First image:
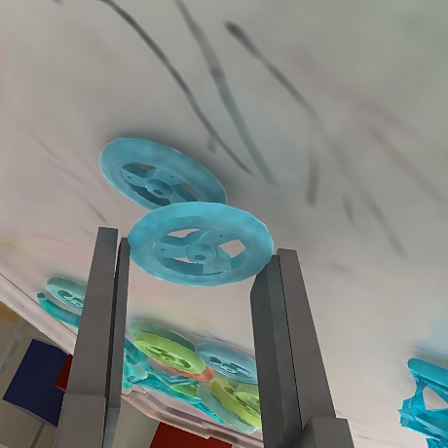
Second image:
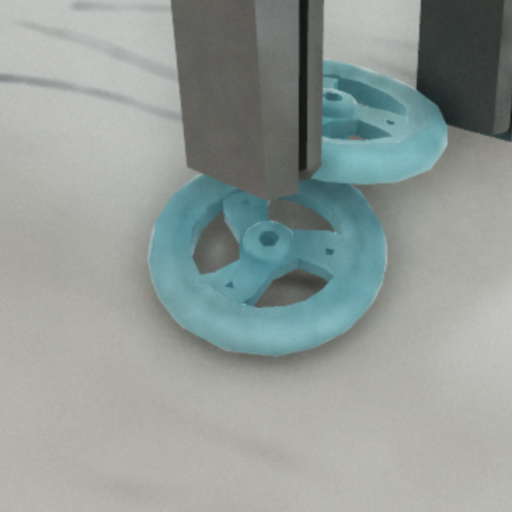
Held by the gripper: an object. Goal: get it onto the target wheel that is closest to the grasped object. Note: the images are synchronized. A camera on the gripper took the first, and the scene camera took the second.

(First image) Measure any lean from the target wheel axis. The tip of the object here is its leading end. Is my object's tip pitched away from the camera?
Yes.
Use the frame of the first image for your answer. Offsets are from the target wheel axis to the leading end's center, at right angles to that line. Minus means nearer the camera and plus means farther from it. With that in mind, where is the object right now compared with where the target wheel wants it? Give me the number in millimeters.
-5.5 mm
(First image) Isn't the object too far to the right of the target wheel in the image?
Yes
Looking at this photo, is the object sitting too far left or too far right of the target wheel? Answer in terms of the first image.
It's sitting too far right.
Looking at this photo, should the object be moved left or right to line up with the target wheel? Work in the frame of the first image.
It should be moved left.
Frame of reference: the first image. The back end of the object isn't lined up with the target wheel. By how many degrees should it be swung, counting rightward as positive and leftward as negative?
-18.0°
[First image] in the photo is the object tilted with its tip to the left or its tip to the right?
left
